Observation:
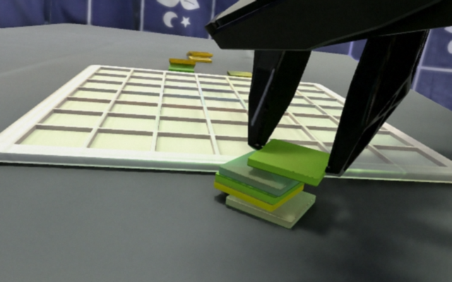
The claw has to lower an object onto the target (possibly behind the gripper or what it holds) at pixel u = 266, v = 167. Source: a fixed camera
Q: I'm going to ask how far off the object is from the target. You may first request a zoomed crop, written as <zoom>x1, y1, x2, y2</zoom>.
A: <zoom>150, 22, 410, 282</zoom>
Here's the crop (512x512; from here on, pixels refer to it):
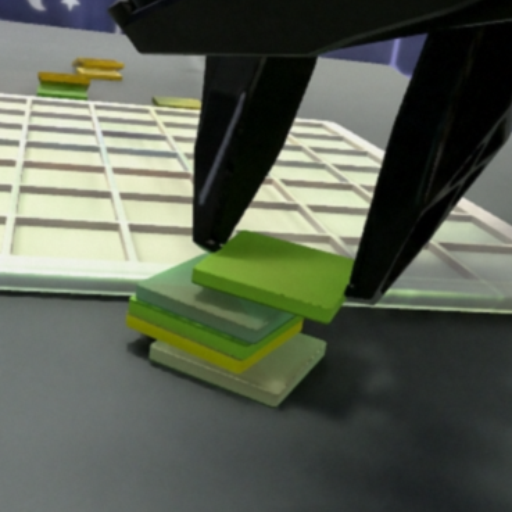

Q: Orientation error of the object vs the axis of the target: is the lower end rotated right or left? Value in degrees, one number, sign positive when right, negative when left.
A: 0

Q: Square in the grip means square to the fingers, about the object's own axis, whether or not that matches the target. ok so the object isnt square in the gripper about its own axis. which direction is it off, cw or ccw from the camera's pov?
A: ccw

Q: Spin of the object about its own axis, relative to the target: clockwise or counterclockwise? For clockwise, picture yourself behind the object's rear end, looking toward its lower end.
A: Counterclockwise

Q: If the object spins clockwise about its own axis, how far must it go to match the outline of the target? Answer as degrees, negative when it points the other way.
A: 8

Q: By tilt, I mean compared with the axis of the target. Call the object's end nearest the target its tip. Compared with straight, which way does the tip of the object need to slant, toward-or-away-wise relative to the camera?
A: Toward the camera

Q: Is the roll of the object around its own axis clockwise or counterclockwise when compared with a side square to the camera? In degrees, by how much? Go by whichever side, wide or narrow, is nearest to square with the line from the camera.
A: Clockwise, 14 degrees

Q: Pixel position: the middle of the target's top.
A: [228, 286]

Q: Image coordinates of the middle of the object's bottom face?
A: [279, 279]

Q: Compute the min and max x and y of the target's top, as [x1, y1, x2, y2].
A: [134, 251, 319, 330]

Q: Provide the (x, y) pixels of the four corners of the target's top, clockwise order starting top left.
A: [134, 283], [206, 251], [319, 288], [257, 330]

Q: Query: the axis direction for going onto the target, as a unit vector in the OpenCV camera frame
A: [-0.10, 0.94, 0.33]

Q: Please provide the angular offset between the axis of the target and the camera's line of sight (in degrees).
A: 68 degrees

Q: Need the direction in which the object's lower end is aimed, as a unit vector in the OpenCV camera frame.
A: [-0.10, 0.93, 0.36]

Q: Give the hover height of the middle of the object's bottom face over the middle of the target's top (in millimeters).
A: 2.9 mm

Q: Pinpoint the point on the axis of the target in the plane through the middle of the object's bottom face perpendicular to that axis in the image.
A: [231, 272]

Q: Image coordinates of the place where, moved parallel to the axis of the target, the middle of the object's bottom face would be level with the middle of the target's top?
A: [277, 293]
